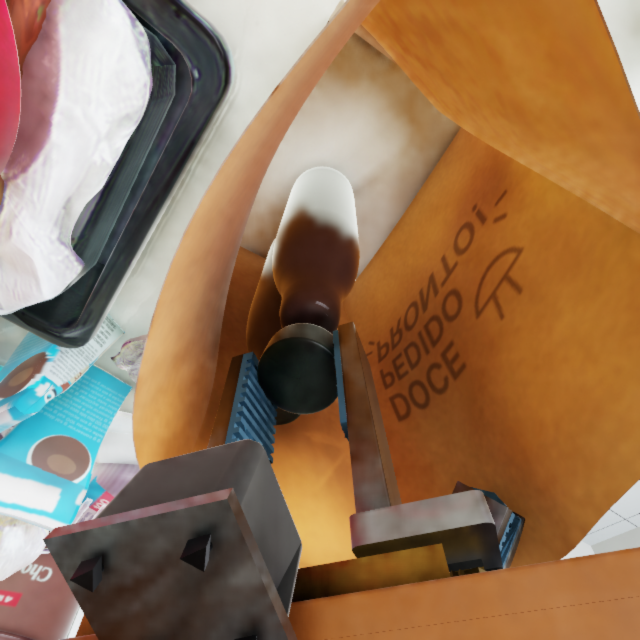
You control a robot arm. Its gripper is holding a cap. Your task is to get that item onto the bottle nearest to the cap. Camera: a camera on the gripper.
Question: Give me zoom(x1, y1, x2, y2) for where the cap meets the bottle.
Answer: zoom(250, 270, 380, 400)
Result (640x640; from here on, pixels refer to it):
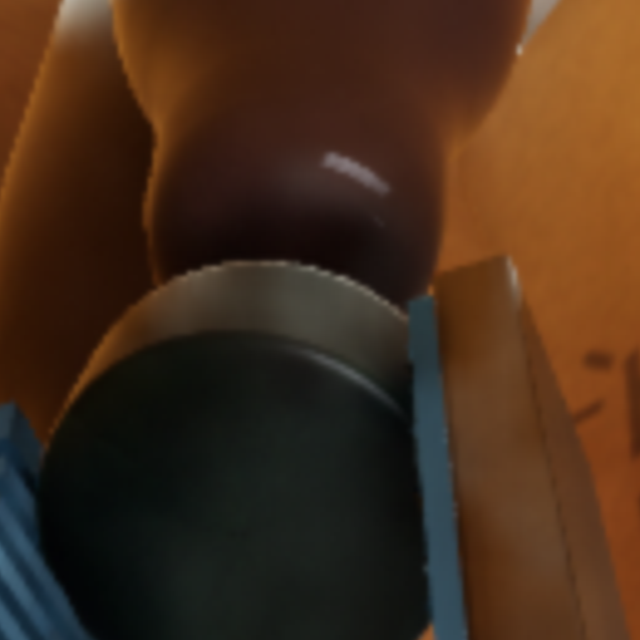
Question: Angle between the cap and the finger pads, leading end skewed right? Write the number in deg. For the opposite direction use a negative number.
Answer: 2
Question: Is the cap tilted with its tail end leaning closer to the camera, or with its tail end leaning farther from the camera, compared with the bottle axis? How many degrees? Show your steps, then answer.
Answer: If it were straight, the cap would be seen about 41° from end-on
It's seen about 28° from end-on
Its tail end leans 41 - 28 = 13° closer to the camera, so its leading end points farther from the camera
So: Closer, 13°
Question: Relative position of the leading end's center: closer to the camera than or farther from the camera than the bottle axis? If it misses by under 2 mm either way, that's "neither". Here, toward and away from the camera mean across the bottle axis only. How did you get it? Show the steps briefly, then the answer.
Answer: Leading end at (271, 440), bottle at (290, 278)
Gap along the axis ≈ 17.8 mm
Pushed straight on, it lands at (285, 307)
Its miss has a component of 29.7 px farther from the camera
Scale that way ≈ 9.19 px/mm
Offset = 29.7 / 9.19 = 3.2 mm
So: Farther
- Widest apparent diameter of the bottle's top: 243 px
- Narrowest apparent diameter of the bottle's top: 196 px
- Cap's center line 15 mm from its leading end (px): (242, 535)
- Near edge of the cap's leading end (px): (294, 260)
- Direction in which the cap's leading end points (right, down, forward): [0.11, -0.36, 0.93]
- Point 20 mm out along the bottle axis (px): (275, 428)
